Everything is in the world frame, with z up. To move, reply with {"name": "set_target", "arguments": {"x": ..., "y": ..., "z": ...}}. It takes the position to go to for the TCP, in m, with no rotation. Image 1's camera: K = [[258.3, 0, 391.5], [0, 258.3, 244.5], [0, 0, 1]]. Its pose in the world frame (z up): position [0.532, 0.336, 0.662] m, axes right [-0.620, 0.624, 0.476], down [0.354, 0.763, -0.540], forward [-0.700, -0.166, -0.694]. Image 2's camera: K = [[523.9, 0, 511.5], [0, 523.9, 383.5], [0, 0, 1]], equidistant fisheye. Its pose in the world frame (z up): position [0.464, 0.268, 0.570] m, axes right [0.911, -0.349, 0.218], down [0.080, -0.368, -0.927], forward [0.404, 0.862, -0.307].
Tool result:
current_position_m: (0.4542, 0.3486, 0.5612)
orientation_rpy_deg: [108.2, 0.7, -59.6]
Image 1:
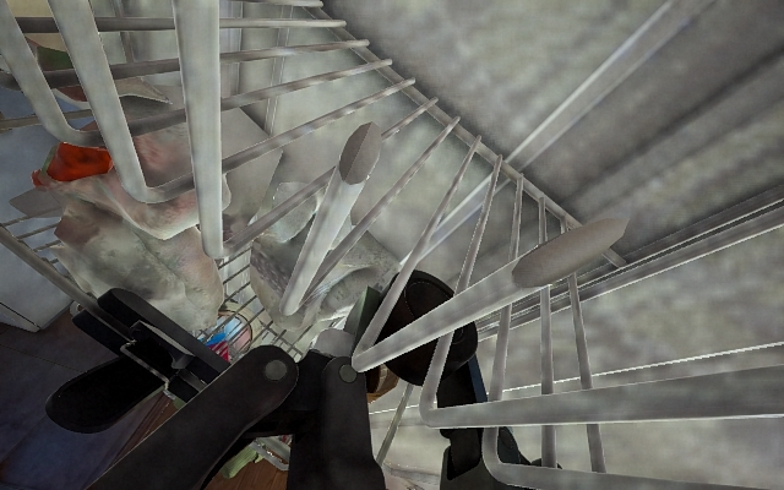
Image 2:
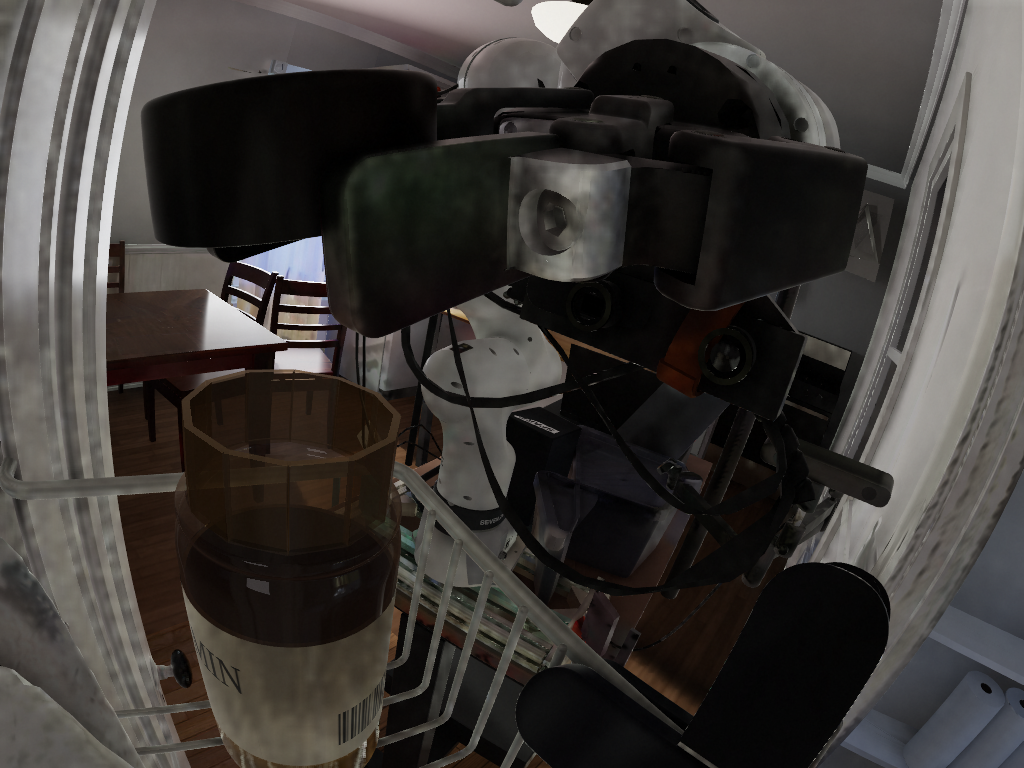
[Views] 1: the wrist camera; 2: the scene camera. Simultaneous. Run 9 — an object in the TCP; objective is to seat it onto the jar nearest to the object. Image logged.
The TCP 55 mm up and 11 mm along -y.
{"name": "set_target", "arguments": {"x": 0.4542, "y": 0.3376, "z": 0.6162}}

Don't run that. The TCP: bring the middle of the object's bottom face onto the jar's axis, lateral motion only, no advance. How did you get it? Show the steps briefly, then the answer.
Now at (0.4542, 0.3486, 0.5612)
Move by (0.0033, -0.0013, 0.0000)
x: 0.4542 + 0.0033 = 0.4575
y: 0.3486 - 0.0013 = 0.3473
z: 0.5612 + 0.0000 = 0.5612
So: {"name": "set_target", "arguments": {"x": 0.4575, "y": 0.3473, "z": 0.5612}}
